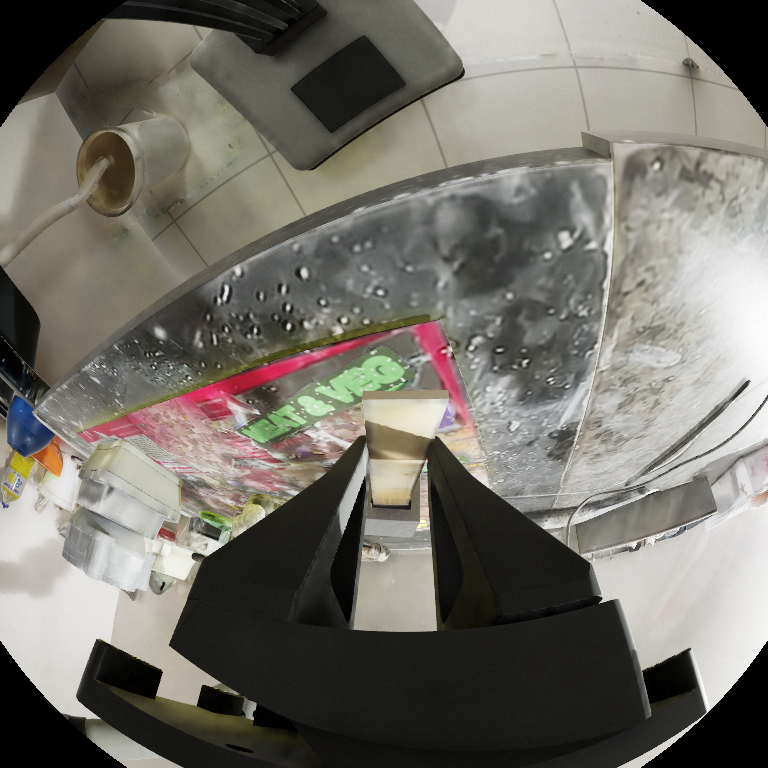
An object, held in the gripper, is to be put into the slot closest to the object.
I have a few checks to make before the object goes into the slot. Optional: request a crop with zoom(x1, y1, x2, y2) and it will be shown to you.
zoom(350, 420, 460, 530)
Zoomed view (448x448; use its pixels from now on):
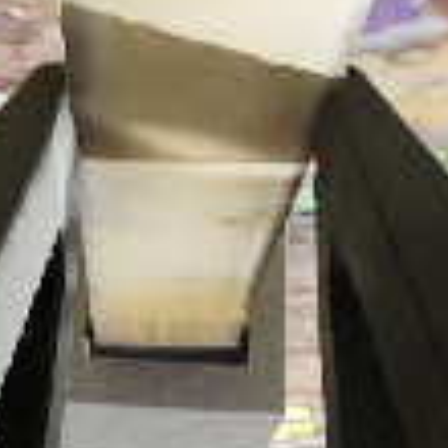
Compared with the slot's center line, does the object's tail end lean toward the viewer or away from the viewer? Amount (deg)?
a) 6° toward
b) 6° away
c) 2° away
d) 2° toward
a
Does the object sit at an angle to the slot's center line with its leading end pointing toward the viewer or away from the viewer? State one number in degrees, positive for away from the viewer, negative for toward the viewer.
6
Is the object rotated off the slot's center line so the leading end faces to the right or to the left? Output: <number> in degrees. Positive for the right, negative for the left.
0
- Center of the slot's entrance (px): (167, 341)
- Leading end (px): (165, 336)
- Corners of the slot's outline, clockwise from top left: (86, 316), (249, 325), (248, 365), (83, 355)
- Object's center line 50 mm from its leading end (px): (175, 249)
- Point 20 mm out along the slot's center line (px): (173, 299)
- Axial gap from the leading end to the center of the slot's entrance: 3 mm
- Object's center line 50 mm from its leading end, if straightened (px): (185, 208)
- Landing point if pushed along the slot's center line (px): (164, 341)
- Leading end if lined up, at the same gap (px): (167, 336)
